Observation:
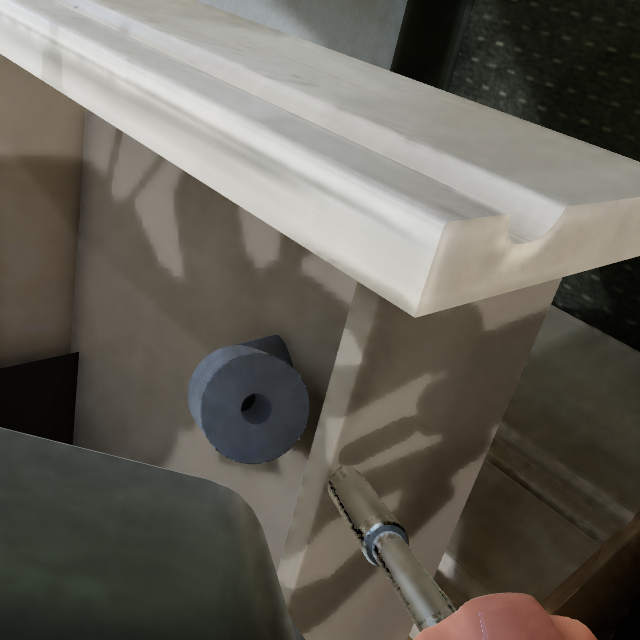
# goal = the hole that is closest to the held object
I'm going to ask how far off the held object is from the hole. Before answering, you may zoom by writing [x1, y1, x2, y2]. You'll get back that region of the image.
[170, 370, 400, 600]
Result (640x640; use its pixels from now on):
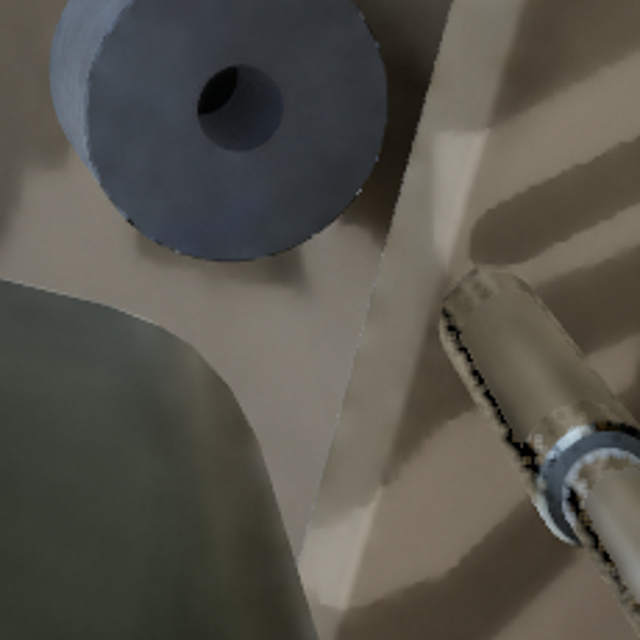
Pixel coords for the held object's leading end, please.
(463, 281)
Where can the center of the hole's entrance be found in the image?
(240, 108)
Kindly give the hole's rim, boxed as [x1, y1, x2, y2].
[197, 65, 282, 151]
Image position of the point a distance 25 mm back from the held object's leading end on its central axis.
(529, 379)
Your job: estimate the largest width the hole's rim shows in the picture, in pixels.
88 px
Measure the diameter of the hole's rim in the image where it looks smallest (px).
84 px
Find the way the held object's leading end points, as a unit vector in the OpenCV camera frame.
[-0.19, -0.10, 0.98]
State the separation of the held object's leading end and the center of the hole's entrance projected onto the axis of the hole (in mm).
100.3 mm
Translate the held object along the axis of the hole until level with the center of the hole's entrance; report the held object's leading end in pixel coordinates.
(239, 107)
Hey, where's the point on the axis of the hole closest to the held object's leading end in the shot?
(465, 282)
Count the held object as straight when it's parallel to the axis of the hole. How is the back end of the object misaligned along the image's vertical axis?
Tilted down
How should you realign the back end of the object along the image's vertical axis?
Tilt it up
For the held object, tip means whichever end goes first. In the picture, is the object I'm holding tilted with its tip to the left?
No
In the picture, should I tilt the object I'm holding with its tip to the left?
Yes
